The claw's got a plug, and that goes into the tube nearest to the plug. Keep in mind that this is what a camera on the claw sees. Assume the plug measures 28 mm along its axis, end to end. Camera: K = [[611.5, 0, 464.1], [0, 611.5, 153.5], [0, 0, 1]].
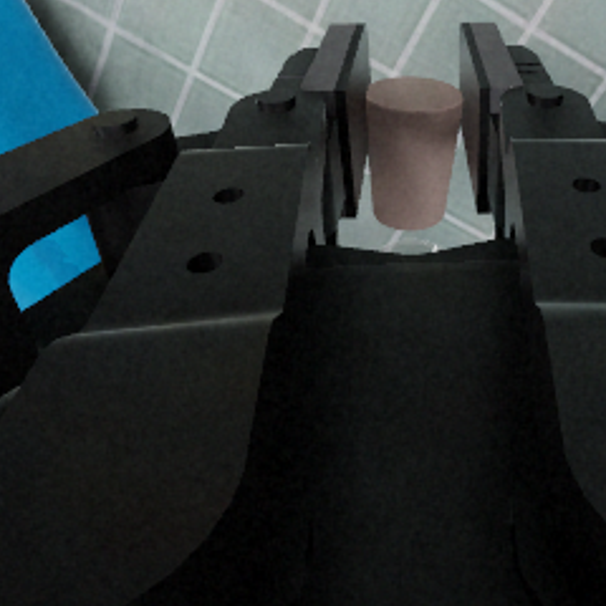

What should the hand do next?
Swing the plug's back end 4.6 deg to the right, pivoting on its leading end. Move the plug 3.4 mm to the right and 5.4 mm further from the camera. Then push it straight in.
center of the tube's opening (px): [417, 261]
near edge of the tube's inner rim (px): [414, 283]
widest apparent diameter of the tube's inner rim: 72 px
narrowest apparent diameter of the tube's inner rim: 42 px
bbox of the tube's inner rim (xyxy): [381, 241, 452, 283]
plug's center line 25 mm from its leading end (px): [413, 104]
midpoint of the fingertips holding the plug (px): [415, 83]
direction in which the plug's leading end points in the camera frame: [-0.08, 0.90, 0.44]
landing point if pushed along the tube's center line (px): [400, 273]
